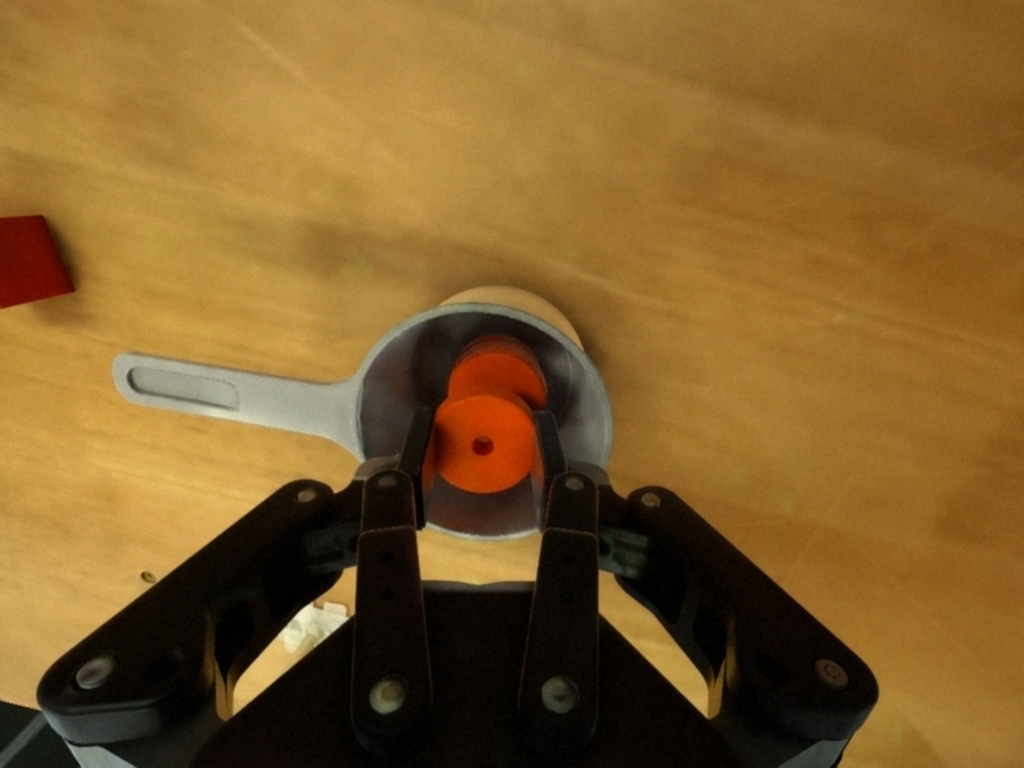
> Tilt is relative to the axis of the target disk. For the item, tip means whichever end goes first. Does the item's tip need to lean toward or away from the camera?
It needs to lean toward the camera.

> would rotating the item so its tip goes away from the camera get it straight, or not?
no

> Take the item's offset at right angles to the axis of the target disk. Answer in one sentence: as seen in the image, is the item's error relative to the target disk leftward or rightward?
Its error is leftward.

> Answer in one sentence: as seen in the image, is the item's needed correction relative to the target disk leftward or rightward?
Its needed correction is rightward.

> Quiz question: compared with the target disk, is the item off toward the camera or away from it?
Away from it

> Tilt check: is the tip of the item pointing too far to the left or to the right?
left
